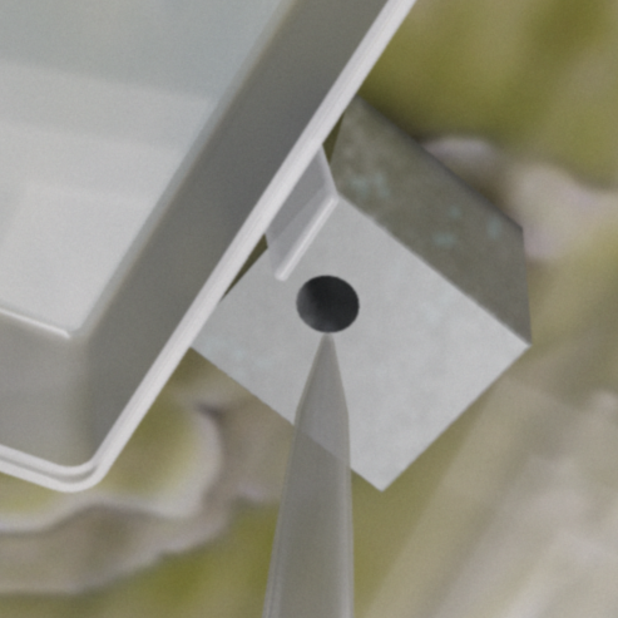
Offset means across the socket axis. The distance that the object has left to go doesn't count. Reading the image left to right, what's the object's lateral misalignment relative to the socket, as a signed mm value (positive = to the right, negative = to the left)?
+1.3 mm
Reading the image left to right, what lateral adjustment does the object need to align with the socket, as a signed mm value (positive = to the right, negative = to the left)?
-1.3 mm
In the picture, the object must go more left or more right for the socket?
More left
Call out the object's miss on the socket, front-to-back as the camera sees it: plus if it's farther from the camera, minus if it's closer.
+6.0 mm
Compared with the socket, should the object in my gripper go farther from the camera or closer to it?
It should go closer to the camera.
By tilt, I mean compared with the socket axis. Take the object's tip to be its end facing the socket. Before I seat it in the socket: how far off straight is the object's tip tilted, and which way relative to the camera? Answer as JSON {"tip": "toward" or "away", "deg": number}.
{"tip": "away", "deg": 8}
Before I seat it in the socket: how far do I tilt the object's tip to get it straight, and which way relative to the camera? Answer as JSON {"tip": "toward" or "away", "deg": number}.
{"tip": "toward", "deg": 8}
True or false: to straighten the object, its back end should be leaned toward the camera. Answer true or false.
false
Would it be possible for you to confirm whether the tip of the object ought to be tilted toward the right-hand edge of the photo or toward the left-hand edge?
It ought to be tilted toward the right-hand edge.
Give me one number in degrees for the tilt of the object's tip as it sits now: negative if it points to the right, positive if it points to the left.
+3°
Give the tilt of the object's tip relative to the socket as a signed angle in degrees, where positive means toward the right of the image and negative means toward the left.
-3°
